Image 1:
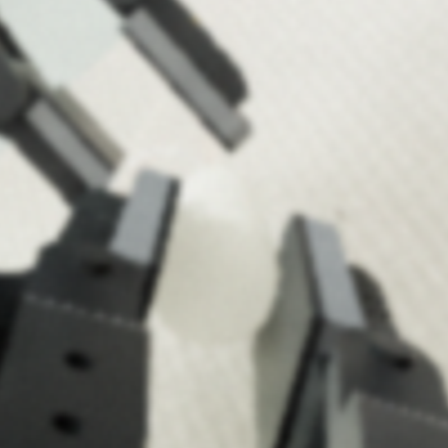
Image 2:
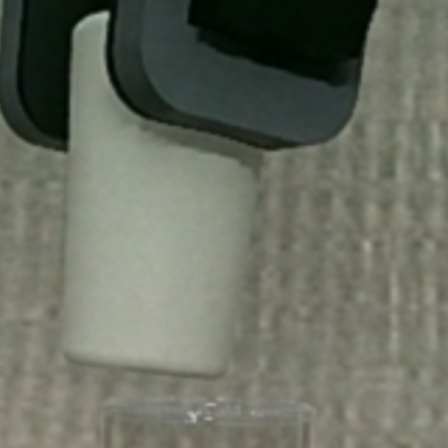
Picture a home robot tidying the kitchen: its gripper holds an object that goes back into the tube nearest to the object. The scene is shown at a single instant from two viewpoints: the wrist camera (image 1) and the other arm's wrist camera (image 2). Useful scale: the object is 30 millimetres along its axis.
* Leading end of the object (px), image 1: (216, 213)
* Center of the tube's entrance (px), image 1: (163, 206)
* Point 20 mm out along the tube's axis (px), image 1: (156, 233)
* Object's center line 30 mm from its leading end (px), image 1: (213, 281)
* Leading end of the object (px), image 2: (144, 372)
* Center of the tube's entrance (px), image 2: (208, 403)
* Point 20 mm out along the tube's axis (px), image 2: (215, 172)
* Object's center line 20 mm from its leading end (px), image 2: (165, 152)
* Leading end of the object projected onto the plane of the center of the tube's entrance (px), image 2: (143, 396)
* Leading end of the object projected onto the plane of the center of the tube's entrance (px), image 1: (216, 210)

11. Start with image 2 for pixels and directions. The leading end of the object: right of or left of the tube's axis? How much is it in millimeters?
Left, 6 mm

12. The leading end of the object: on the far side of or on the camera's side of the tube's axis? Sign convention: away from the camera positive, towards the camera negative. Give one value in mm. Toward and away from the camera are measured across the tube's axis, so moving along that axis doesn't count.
7

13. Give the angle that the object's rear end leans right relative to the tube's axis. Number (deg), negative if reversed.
4.6

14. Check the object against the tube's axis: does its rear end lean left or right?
Right

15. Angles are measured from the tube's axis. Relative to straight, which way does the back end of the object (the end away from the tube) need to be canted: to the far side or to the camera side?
Camera side

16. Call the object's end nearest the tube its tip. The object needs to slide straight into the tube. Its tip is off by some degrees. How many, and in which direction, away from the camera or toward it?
4.0 degrees, toward the camera.

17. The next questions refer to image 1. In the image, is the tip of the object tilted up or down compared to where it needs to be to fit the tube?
up

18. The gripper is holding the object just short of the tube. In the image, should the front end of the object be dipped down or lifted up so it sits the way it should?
down
